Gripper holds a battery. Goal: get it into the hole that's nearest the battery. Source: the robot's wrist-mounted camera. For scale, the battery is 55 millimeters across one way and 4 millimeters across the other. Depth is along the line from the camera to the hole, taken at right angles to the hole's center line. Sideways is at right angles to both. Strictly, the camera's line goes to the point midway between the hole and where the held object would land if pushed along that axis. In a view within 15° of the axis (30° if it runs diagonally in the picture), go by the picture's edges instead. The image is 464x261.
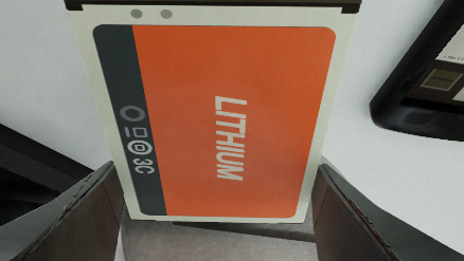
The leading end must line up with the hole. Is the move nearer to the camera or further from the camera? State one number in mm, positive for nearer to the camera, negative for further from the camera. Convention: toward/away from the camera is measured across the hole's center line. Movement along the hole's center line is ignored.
-7
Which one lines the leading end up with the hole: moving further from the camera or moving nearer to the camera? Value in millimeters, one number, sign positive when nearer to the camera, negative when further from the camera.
-7
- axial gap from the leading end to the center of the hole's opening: 7 mm
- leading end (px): [216, 216]
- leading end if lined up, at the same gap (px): [260, 219]
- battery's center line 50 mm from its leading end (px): [214, 118]
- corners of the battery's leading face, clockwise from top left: [134, 209], [300, 212], [301, 223], [132, 220]
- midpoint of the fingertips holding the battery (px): [215, 157]
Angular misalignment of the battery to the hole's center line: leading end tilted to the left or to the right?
right
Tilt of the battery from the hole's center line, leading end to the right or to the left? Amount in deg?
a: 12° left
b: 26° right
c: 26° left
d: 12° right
d
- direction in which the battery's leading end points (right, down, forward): [0.01, 0.57, 0.82]
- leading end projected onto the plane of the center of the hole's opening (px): [212, 226]
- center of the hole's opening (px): [254, 228]
